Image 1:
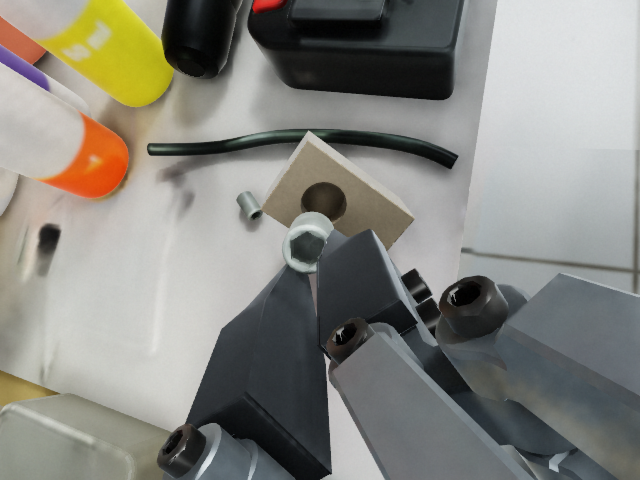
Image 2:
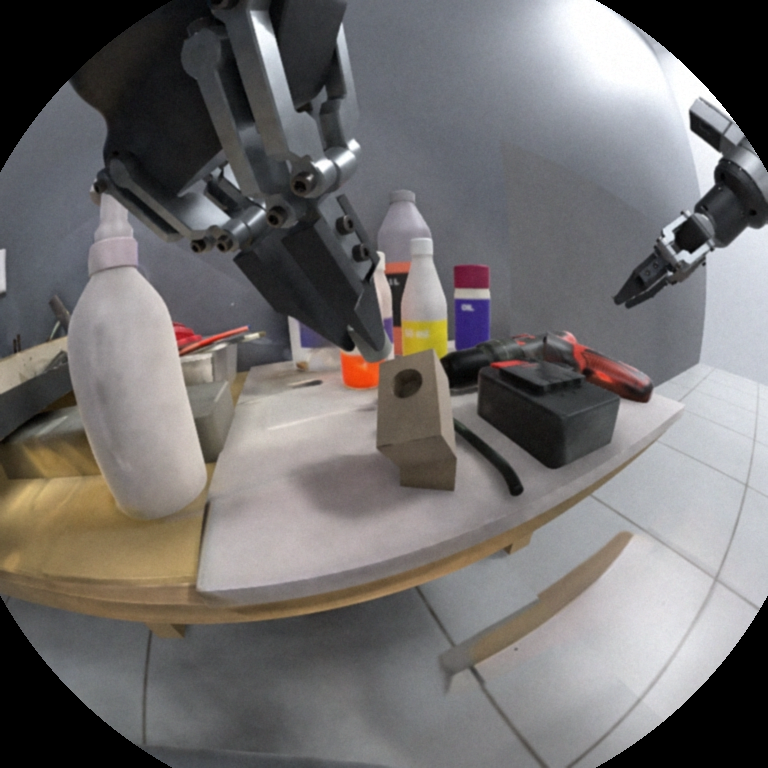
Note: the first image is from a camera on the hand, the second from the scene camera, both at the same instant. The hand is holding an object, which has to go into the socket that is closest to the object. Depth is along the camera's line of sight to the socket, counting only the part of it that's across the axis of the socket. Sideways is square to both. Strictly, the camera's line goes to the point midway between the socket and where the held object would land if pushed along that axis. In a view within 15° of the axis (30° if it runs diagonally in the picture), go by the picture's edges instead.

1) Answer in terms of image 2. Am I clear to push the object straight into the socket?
Not yet. Tilt the object's rear end 5.4 deg to the left and 5.4 deg toward the viewer, pivoting on its leading end. Shift the object 2.6 mm to the right and 3.8 mm toward the viewer. Then guide it straight in.
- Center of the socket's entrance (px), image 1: (323, 204)
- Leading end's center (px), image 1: (312, 233)
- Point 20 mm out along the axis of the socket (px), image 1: (325, 223)
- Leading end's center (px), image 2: (378, 352)
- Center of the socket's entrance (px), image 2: (406, 383)
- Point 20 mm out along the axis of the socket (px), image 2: (389, 358)
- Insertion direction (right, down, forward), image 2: [0.42, 0.54, 0.73]
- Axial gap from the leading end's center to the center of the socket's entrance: 22.9 mm
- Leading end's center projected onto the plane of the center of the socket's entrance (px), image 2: (398, 381)
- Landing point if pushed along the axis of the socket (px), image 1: (312, 209)
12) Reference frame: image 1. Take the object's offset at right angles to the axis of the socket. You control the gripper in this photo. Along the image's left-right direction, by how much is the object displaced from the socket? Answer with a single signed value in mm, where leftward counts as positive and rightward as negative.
+4.3 mm
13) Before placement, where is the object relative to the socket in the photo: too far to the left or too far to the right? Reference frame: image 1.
It's too far to the left.
